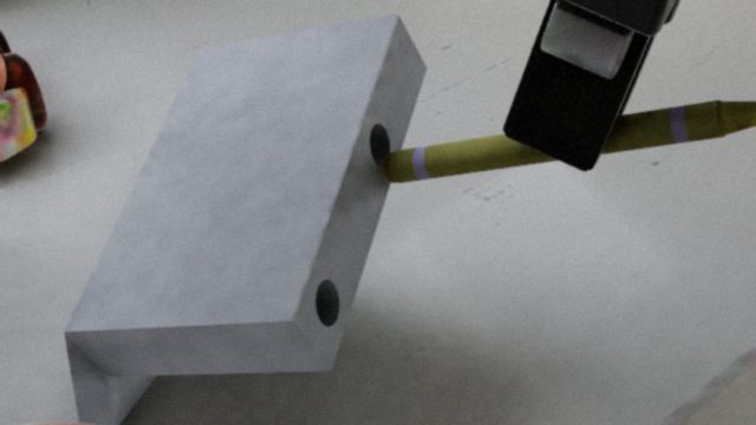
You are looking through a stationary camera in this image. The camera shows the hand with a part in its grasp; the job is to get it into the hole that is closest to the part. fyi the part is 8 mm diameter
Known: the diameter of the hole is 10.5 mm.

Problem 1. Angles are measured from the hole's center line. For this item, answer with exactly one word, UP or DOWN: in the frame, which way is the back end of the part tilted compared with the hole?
UP

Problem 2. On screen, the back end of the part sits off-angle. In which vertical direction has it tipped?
Up

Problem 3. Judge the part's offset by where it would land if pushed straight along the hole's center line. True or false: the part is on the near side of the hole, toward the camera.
False

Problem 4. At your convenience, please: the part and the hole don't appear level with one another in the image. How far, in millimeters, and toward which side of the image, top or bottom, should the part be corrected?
Toward the top, 5.8 mm
